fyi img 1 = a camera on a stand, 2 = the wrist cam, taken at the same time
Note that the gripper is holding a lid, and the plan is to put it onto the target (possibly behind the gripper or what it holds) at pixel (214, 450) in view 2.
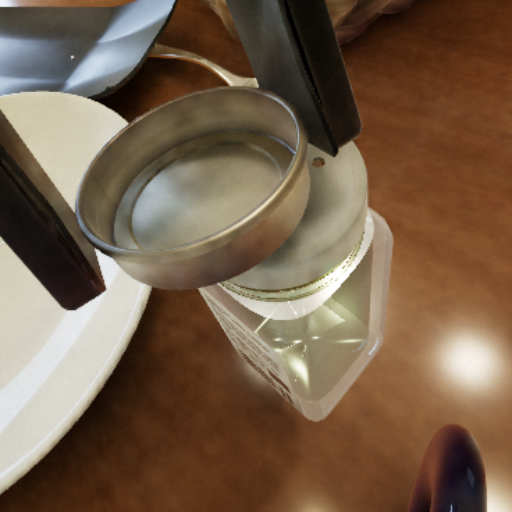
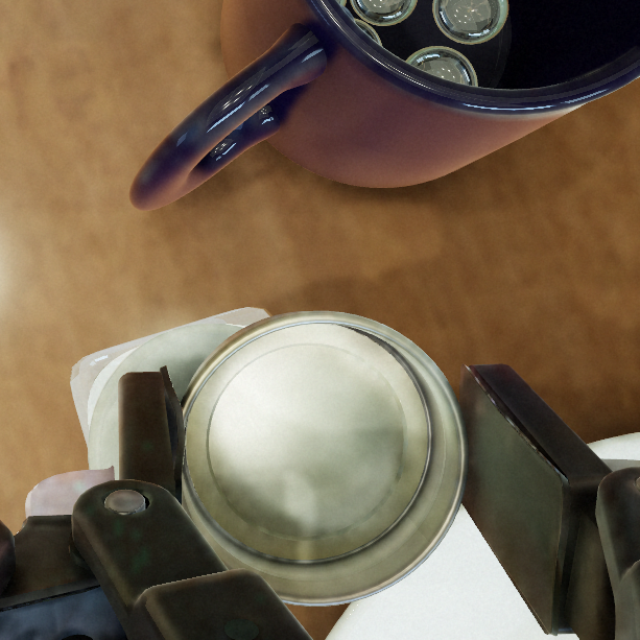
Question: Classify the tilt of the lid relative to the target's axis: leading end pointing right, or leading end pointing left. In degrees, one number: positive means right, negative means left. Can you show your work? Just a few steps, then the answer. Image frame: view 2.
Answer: Leading end at (305, 440)
10 mm back along its center line: (317, 459)
If it were straight, that would be at (317, 445)
The difference has a component of 0.5 px right
At about 6.84 px/mm, that's 0.5 / 6.84 = 0.1 mm
Its rear end leans asin(0.1 / 10) = 1° that way, so its leading end points left
=> -1

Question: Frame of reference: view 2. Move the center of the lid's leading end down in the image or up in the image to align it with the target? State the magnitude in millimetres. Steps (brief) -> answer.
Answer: Leading end at (305, 440), target at (214, 450)
Gap along the axis ≈ 5.8 mm
Pushed straight on, it lands at (298, 437)
Its miss has a component of 13.1 px up in the image
Scale that way ≈ 6.33 px/mm
Offset = 13.1 / 6.33 = 2.1 mm
=> down, 2.1 mm

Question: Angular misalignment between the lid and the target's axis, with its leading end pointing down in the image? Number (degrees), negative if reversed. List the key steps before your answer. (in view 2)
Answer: Leading end at (305, 440)
10 mm back along its center line: (317, 459)
If it were straight, that would be at (317, 445)
The difference has a component of 13.8 px down in the image
At about 6.94 px/mm, that's 13.8 / 6.94 = 2.0 mm
Its rear end leans asin(2.0 / 10) = 12° that way, so its leading end points up in the image
=> -12
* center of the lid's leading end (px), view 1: (204, 200)
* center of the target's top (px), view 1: (263, 177)
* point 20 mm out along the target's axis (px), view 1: (245, 109)
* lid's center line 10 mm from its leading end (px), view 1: (185, 163)
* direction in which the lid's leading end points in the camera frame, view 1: [0.36, 0.71, 0.61]
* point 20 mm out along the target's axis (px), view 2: (227, 462)
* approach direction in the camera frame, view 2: [0.00, 0.10, 1.00]
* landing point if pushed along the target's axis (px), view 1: (211, 217)
